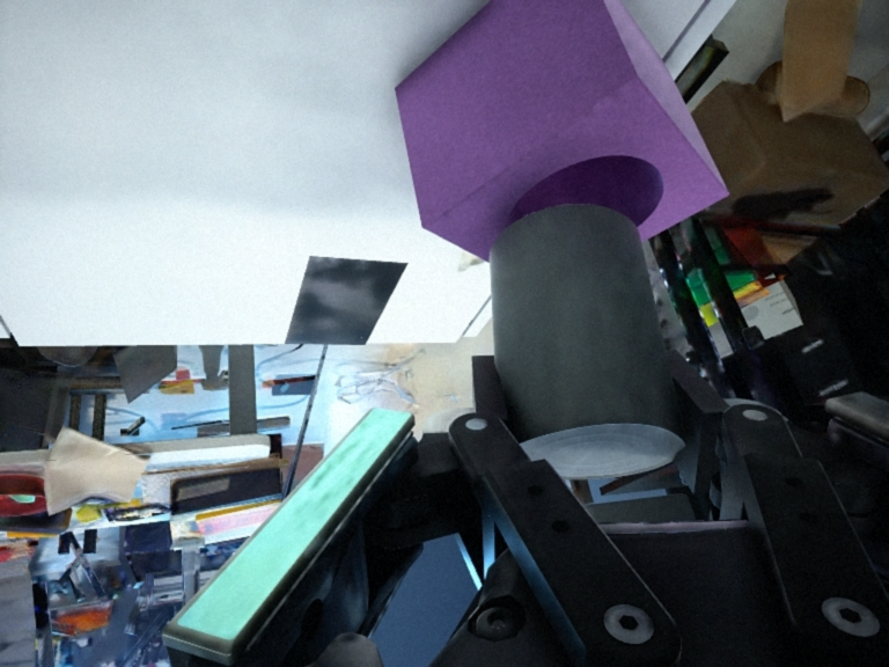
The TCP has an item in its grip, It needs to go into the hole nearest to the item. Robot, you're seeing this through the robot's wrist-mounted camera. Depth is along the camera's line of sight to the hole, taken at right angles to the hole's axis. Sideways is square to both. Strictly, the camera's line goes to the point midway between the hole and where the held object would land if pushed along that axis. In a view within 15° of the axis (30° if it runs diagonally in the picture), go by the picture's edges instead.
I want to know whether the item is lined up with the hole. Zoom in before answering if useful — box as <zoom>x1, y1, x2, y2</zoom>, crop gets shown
<zoom>330, 10, 800, 480</zoom>
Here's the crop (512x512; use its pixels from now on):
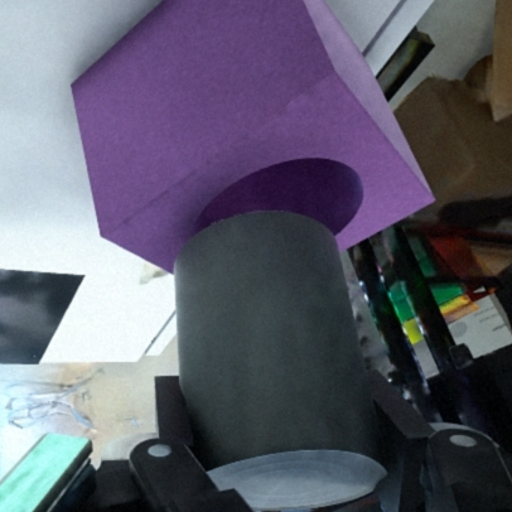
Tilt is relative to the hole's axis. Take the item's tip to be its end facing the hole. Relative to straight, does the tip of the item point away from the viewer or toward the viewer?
away
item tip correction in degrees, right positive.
-7
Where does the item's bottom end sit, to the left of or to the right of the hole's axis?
Left
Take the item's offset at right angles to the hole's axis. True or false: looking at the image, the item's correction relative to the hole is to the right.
True
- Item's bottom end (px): x=254, y=263
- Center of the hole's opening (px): x=276, y=220
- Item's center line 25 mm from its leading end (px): x=265, y=342
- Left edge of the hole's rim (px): x=195, y=249
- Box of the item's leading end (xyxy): [173, 207, 337, 307]
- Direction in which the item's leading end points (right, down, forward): [-0.02, -0.87, 0.50]
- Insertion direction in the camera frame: [-0.17, -0.88, 0.44]
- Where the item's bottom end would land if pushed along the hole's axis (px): x=243, y=229
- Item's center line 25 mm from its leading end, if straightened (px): x=279, y=343
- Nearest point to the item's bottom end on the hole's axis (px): x=288, y=253
